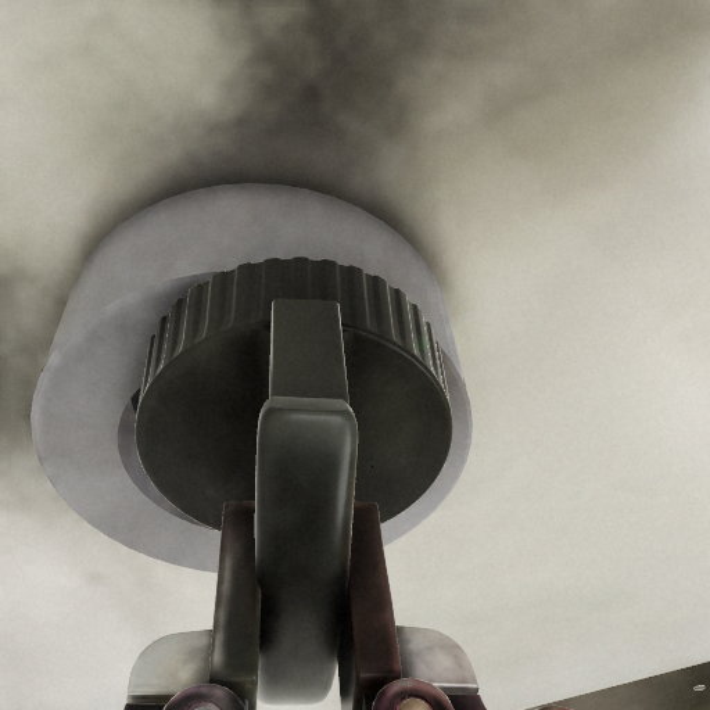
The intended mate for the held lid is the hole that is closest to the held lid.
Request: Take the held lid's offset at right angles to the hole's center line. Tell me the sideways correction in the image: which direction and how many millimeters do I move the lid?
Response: Left, 8.9 mm

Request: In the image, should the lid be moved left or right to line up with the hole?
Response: Left

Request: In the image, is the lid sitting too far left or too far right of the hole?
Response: Right

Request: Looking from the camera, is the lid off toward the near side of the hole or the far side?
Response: Near side
